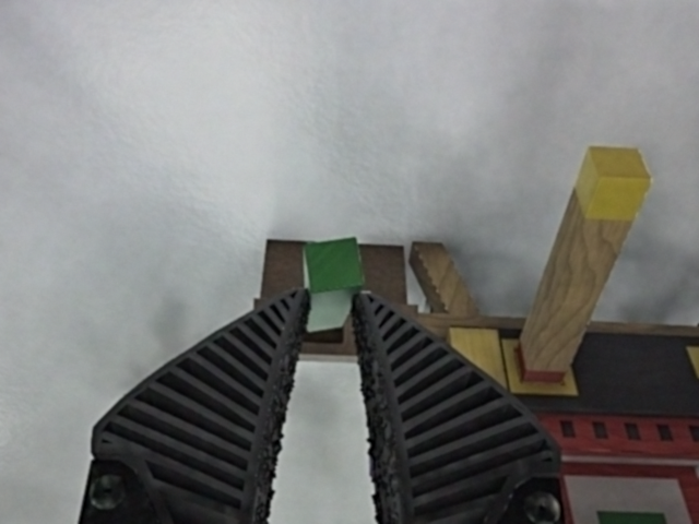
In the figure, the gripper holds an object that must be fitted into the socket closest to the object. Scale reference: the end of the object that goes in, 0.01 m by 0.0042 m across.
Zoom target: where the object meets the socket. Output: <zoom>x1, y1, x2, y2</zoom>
<zoom>270, 270, 380, 380</zoom>
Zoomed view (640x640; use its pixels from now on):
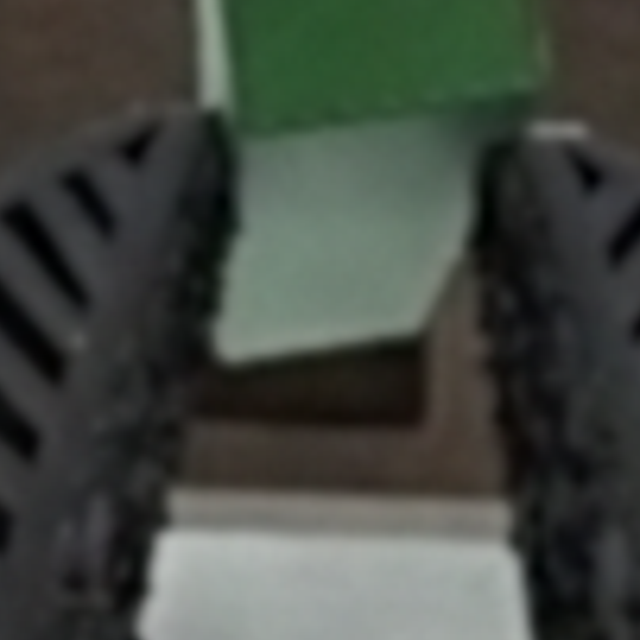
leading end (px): [317, 316]
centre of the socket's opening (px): [306, 354]
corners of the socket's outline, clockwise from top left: [183, 275], [436, 285], [431, 433], [176, 424]
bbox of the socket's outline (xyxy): [176, 275, 436, 433]
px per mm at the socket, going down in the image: 18.0
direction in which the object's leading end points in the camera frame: [-0.05, 0.22, 0.97]
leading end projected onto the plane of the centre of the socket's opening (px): [303, 395]
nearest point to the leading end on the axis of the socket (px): [320, 270]

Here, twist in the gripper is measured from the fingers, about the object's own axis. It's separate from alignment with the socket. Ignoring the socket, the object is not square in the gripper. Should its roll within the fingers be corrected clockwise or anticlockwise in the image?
Clockwise

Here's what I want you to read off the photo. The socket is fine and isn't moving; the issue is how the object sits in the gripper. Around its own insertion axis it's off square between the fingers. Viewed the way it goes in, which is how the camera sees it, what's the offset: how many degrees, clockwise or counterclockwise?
12 degrees counterclockwise

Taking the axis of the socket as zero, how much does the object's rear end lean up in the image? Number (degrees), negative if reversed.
0

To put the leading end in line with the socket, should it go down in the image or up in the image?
up

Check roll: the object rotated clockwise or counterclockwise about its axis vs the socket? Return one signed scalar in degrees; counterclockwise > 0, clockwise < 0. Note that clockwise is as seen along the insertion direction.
11

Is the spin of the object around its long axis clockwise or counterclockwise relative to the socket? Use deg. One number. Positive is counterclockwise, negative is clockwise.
11
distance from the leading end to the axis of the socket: 2.3 mm
